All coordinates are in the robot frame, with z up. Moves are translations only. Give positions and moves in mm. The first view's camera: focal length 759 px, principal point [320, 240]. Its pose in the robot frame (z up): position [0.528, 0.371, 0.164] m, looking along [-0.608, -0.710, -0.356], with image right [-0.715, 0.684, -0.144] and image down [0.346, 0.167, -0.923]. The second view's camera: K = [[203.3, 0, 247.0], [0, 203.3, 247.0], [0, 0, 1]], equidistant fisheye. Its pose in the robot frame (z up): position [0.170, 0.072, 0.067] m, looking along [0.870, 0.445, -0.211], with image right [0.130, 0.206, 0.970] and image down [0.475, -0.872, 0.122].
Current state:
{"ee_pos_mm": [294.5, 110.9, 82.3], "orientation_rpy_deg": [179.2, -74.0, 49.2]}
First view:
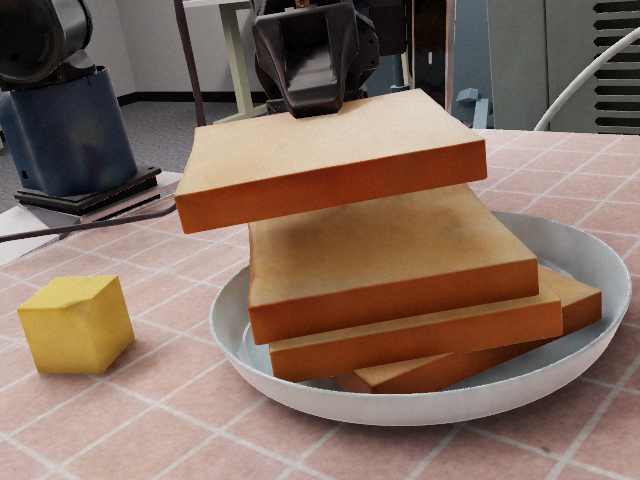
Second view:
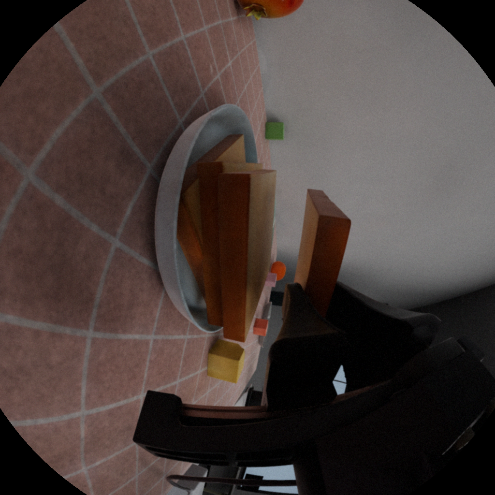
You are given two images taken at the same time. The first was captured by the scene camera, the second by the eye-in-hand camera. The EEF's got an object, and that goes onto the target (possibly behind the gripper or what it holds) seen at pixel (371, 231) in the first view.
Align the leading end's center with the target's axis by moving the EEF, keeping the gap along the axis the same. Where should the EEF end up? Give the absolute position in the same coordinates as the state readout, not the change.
[285.5, 125.8, 82.3]
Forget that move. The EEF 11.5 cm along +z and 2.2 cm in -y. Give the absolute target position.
[294.5, 88.9, 197.3]
